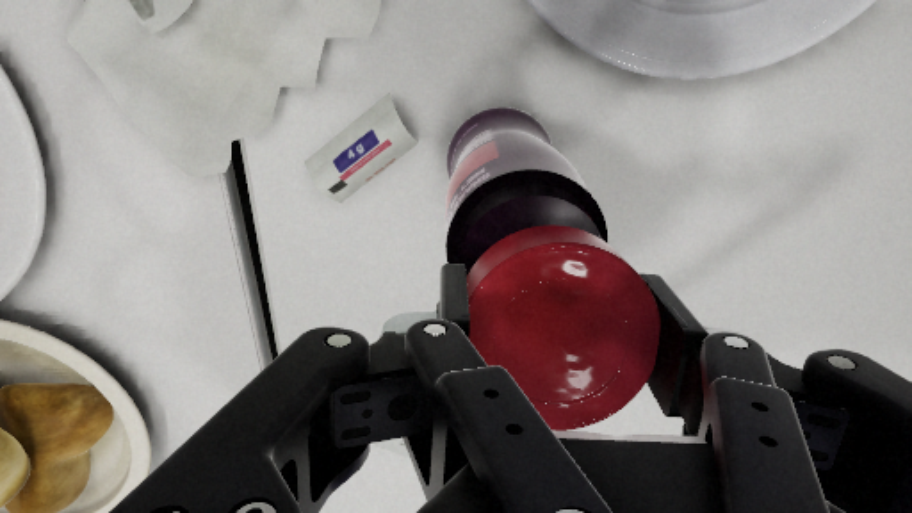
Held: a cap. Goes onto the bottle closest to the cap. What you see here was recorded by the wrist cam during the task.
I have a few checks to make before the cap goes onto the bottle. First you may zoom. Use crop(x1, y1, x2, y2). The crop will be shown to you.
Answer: crop(400, 150, 720, 470)
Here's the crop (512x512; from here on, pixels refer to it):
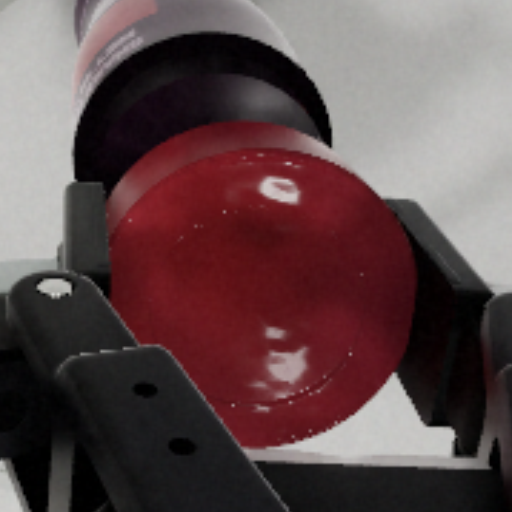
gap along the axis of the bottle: 14.1 mm
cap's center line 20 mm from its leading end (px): [256, 307]

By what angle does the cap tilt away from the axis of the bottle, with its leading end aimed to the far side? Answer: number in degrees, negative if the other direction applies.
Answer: 11

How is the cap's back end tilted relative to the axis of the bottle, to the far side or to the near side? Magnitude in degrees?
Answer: near side, 11°
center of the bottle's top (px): [210, 182]

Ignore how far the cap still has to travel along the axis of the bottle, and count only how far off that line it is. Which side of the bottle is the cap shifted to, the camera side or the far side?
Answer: The far side, 8.7 mm.

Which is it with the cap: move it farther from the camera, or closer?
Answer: Move it closer to the camera, 8.7 mm.
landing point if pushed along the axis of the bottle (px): [224, 222]
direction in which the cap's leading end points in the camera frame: [0.00, -0.25, 0.97]
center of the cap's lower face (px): [236, 261]
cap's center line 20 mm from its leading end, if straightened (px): [257, 329]
